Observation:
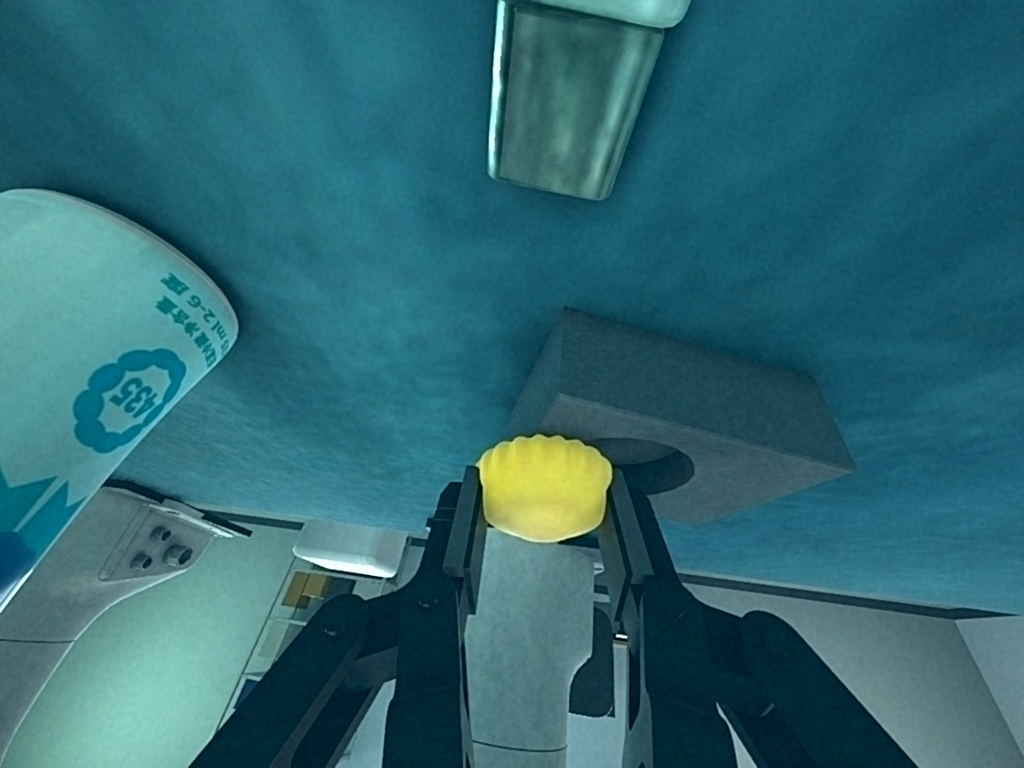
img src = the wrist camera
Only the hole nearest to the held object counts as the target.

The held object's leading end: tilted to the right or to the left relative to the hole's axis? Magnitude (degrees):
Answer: 6° left

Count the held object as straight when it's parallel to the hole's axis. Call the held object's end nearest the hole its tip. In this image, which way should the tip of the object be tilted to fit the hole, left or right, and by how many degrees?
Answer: Right, 6 degrees
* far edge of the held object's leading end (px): (546, 496)
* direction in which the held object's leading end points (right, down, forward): [0.05, -0.74, 0.67]

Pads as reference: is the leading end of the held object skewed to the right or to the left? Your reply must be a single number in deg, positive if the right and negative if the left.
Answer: 0

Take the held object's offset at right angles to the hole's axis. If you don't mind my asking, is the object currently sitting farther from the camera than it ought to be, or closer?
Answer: closer

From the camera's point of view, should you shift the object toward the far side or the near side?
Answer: The far side
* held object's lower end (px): (542, 468)
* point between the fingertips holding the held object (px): (542, 499)
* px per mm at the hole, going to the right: 3.0

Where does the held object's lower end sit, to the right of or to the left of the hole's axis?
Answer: left

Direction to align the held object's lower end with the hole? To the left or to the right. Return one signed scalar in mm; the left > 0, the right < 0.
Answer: -25.7
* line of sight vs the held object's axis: 61°
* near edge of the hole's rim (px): (625, 437)
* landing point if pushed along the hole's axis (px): (543, 460)
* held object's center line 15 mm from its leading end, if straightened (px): (538, 511)
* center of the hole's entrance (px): (617, 471)
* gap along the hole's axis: 2.7 mm

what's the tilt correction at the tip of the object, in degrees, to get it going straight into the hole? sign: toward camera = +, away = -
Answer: +5°
